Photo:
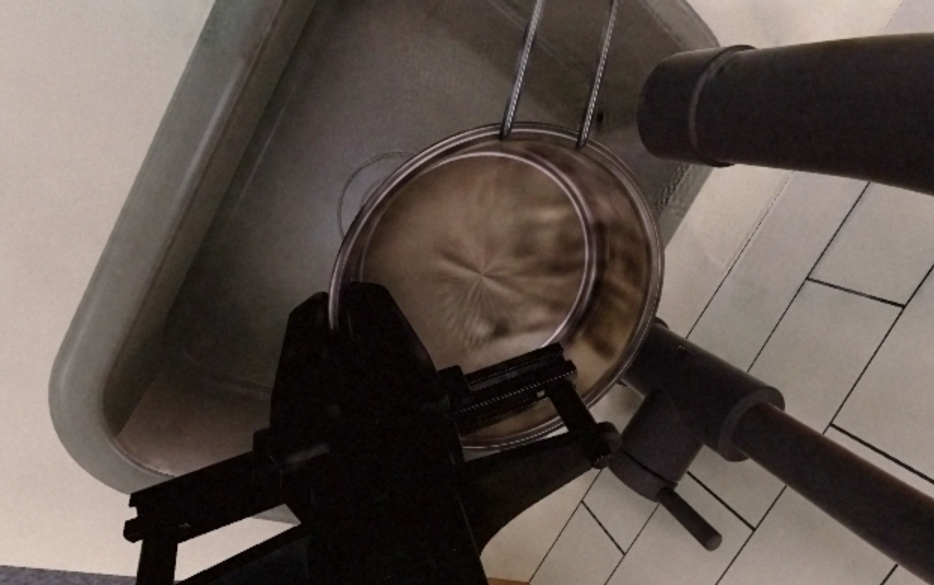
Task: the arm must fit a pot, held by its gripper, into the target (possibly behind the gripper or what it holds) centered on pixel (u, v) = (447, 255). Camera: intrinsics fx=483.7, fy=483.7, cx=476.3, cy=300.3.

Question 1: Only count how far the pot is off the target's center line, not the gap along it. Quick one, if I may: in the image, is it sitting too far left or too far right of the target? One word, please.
right

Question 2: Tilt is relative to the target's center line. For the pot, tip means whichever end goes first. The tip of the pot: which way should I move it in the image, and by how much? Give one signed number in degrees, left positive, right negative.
4.0°

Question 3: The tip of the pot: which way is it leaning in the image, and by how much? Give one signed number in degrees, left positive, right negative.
-4.0°

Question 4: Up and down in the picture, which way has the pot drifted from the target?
Down

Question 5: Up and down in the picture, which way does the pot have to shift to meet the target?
Up

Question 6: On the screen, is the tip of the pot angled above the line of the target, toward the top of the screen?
Yes

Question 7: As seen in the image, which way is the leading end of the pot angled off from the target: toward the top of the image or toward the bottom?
top
